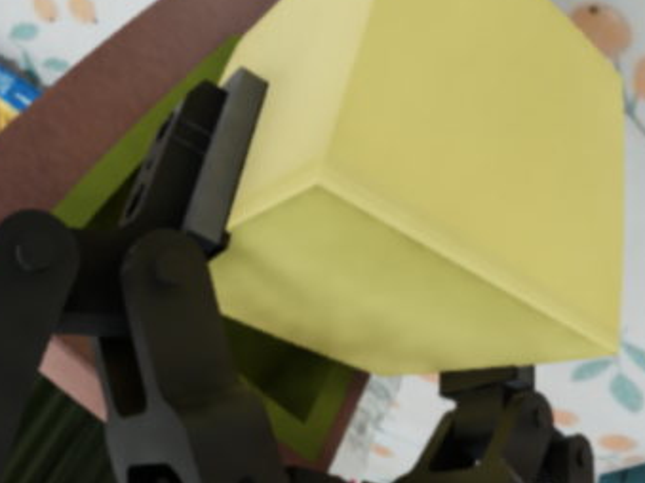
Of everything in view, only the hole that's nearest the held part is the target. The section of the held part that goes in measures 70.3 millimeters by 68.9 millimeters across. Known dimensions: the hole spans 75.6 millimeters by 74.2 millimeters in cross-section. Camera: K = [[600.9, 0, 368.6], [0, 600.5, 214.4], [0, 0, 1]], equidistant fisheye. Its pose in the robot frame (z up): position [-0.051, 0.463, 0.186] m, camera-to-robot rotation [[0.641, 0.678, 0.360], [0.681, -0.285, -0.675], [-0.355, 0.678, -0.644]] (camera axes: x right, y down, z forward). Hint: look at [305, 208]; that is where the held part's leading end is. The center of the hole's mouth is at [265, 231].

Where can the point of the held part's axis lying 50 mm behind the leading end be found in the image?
[441, 145]

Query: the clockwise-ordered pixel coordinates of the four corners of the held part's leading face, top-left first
[233, 40], [423, 161], [380, 377], [136, 277]

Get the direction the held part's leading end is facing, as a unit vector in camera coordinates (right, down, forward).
[-0.62, 0.24, 0.75]

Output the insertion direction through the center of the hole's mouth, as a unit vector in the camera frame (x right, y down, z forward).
[-0.68, 0.28, 0.68]

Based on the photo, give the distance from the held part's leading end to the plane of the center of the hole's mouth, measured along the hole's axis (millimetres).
14 mm

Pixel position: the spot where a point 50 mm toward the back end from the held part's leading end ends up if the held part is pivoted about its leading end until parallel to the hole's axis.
[454, 137]

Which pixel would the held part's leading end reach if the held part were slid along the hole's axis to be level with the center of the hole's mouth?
[274, 223]

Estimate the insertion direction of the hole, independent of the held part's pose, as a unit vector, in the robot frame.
[0.00, -1.00, 0.00]

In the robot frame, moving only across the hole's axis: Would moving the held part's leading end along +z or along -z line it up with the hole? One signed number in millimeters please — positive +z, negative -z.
4

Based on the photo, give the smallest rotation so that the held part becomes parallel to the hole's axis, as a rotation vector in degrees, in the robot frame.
[-6, 0, -2]

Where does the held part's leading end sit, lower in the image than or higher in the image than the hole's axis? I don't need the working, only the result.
Higher

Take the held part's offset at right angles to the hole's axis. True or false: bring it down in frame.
True

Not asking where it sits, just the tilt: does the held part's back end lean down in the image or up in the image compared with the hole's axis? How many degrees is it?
Down, 1 degree

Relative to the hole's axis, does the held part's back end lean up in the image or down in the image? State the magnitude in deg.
Down, 1 degree

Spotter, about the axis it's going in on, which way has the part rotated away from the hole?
Counterclockwise

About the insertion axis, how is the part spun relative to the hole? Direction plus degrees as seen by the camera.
CCW 17°

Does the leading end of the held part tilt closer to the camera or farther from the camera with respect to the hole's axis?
Farther

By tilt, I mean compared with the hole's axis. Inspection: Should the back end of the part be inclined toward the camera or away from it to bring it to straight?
The back end should be inclined 6° away from the camera.

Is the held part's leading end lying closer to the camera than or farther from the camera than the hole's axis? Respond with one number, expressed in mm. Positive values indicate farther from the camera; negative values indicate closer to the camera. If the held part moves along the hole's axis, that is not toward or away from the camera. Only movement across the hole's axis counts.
4

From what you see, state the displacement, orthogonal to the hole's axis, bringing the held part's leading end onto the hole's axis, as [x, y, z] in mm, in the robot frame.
[-0.8, 0.0, 4.0]
